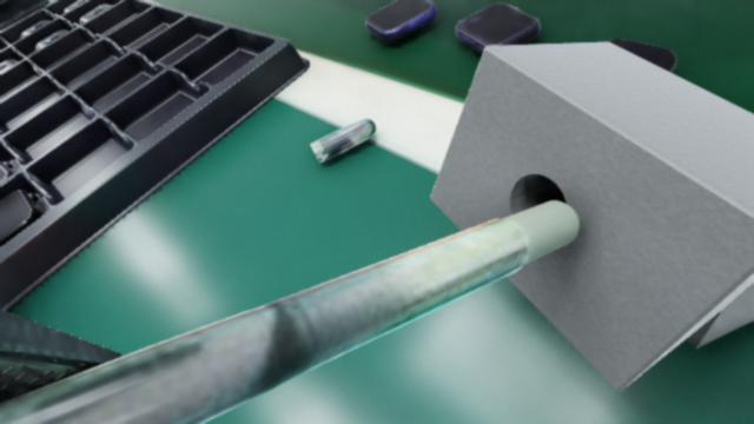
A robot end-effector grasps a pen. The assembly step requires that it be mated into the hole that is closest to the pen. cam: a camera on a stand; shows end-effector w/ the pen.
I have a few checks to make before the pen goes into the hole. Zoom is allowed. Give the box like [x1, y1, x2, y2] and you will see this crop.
[440, 30, 740, 330]
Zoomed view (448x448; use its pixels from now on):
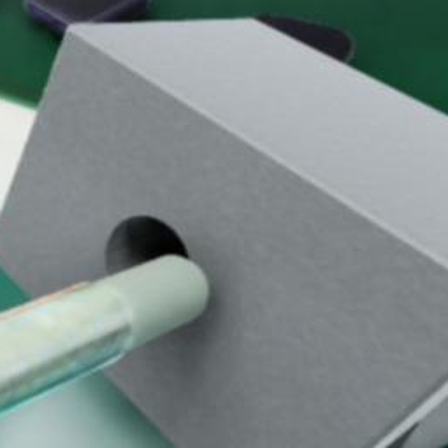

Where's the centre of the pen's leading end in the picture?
[181, 285]

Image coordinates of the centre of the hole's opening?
[145, 264]

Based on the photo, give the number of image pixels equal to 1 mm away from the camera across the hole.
5.2

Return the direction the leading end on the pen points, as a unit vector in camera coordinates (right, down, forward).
[0.82, -0.25, 0.52]

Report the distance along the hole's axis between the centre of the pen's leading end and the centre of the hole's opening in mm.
3.6 mm

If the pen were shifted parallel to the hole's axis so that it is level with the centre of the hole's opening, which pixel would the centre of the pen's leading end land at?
[196, 280]

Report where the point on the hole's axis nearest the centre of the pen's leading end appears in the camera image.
[130, 270]

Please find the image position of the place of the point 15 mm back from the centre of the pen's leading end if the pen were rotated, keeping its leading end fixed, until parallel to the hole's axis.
[112, 312]

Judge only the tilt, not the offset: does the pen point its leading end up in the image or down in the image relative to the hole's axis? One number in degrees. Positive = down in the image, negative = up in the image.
-1

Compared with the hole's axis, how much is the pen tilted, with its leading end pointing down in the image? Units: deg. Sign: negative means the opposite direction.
-1

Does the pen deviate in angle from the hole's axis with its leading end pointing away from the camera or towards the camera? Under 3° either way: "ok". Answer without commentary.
ok

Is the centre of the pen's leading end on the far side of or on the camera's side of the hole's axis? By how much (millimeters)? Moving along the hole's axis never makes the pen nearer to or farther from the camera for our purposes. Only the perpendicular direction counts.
7.5 mm to the camera's side
